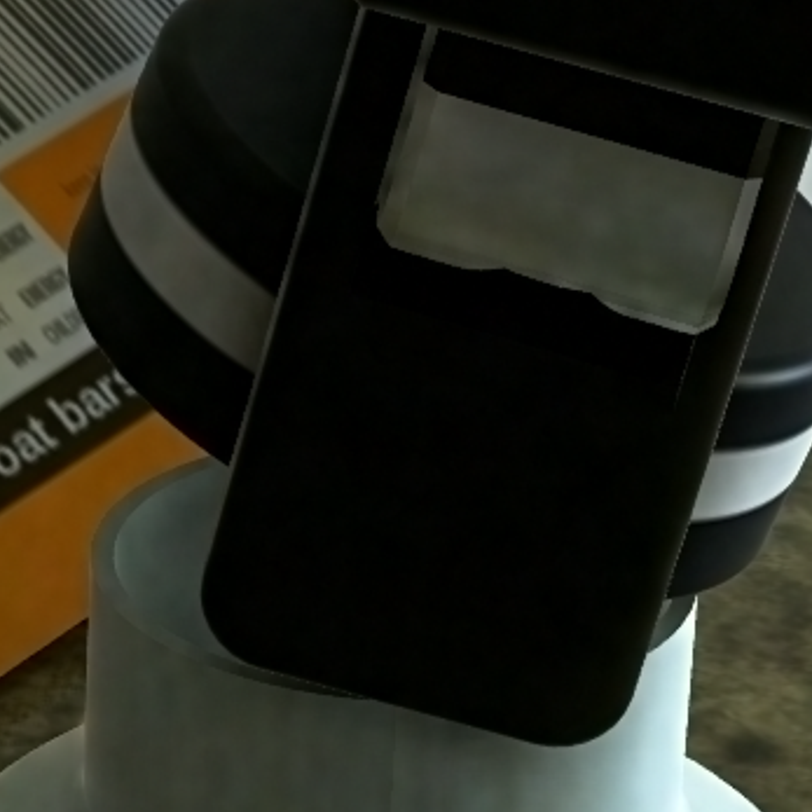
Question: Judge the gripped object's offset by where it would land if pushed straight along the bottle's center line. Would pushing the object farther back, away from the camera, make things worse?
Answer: Yes

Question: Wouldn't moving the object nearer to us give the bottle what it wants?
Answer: Yes

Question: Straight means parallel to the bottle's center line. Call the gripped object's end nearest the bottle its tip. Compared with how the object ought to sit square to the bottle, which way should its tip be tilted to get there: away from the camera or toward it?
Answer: Toward it

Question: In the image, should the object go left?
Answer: Yes

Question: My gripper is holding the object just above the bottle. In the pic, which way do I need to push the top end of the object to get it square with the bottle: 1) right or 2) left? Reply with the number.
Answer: 2

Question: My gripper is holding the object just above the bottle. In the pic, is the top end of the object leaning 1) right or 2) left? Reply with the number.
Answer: 1
